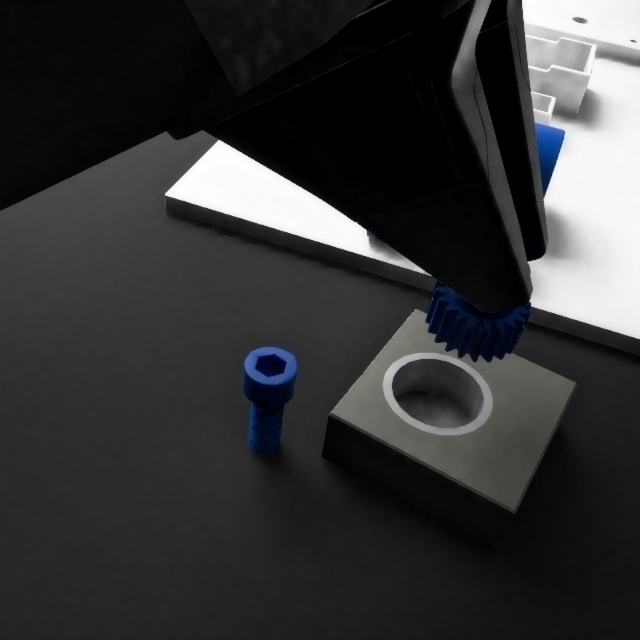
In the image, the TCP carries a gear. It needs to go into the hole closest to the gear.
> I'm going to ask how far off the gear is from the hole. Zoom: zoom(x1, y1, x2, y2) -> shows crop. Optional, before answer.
zoom(350, 250, 570, 470)
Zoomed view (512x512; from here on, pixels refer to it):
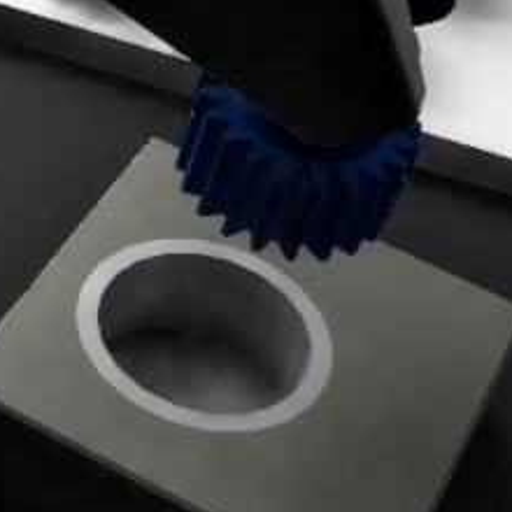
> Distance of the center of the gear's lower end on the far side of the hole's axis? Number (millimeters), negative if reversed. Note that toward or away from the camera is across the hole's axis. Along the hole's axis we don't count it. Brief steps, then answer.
Lower end at (282, 182), hole at (204, 330)
Gap along the axis ≈ 19.4 mm
Pushed straight in, it lands at (239, 311)
Its miss has a component of 28.1 px away from the camera
Scale that way ≈ 6.48 px/mm
Offset = 28.1 / 6.48 = 4.3 mm
=> 4.3
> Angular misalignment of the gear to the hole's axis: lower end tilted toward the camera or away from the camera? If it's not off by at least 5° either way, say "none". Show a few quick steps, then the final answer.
If it were straight, the gear would be seen about 50° from end-on
It's seen about 49° from end-on
Its tail end leans 50 - 49 = 1° toward the camera, so its lower end points away from the camera
=> none
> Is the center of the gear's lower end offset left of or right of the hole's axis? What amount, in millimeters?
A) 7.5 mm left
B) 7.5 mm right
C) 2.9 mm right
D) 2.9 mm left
C
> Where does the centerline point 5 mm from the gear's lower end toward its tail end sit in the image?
(295, 146)
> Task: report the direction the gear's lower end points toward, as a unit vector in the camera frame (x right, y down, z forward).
[-0.14, 0.72, 0.68]
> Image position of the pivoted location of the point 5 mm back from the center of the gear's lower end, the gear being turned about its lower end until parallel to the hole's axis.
(294, 145)
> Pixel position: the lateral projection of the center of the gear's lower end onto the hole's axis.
(245, 199)
